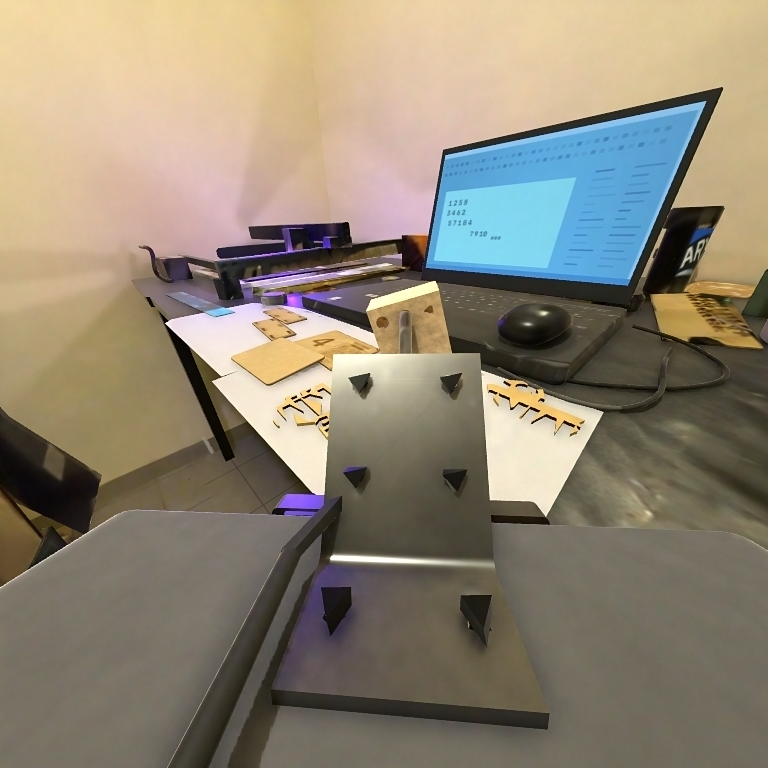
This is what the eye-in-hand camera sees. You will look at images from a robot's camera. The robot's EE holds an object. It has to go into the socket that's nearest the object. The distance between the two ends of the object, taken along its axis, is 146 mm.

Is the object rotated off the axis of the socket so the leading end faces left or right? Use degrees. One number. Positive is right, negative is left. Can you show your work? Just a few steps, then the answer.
Leading end at [405, 314]
30 mm back along its center line: [405, 349]
If it were straight, that would be at [404, 329]
The difference has a component of 1.5 px right
At about 1.63 px/mm, that's 1.5 / 1.63 = 0.9 mm
Its tail end leans asin(0.9 / 30) = 2° that way, so its leading end points left
So: -2
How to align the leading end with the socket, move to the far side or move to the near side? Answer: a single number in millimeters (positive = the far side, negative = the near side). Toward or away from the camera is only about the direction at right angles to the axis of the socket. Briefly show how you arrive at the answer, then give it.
Leading end at [405, 314], socket at [405, 316]
Gap along the axis ≈ 2.7 mm
Pushed straight in, it lands at [405, 313]
Its miss has a component of 2.7 px to the near side
Scale that way ≈ 1.42 px/mm
Offset = 2.7 / 1.42 = 1.9 mm
So: 1.9
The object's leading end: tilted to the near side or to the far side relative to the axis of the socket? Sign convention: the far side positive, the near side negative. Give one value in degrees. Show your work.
If it were straight, the object would be seen about 17° from end-on
It's seen about 46° from end-on
Its tail end leans 46 - 17 = 29° to the far side, so its leading end points to the near side
So: -29
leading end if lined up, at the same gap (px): [405, 317]
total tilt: 29°
